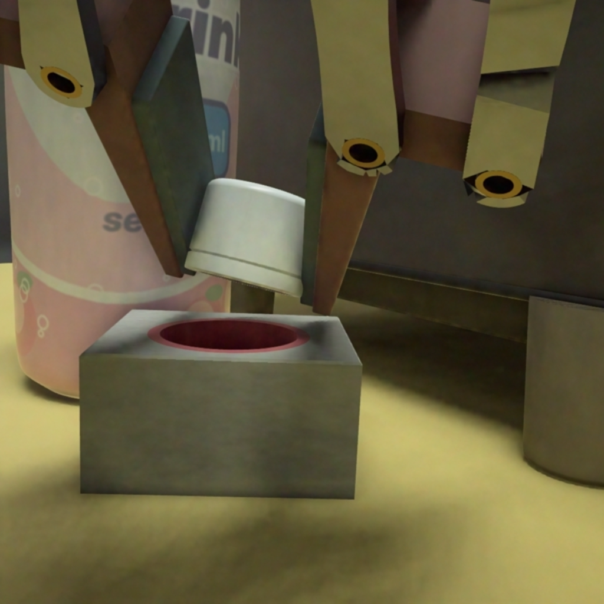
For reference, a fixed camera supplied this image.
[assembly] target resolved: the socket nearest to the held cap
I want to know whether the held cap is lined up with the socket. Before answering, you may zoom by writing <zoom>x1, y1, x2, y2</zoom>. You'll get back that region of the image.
<zoom>120, 60, 440, 380</zoom>
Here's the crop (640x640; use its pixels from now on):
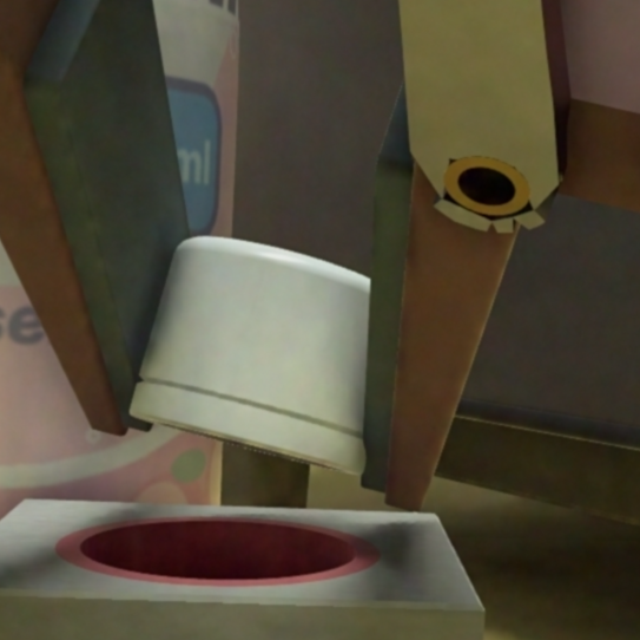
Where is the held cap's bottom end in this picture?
[246, 445]
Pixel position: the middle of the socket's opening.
[219, 547]
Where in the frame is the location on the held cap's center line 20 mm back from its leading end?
[291, 270]
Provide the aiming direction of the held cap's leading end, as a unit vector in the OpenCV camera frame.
[-0.25, 0.97, -0.02]
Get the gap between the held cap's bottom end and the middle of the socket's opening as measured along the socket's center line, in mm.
11.6 mm
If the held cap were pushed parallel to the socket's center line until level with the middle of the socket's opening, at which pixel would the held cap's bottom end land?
[243, 549]
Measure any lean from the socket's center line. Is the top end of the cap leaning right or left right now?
Right
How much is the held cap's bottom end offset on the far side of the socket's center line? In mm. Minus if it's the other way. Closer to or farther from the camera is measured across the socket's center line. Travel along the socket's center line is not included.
-0.6
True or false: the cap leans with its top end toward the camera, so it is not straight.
False
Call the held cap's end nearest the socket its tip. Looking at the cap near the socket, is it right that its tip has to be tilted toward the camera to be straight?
No
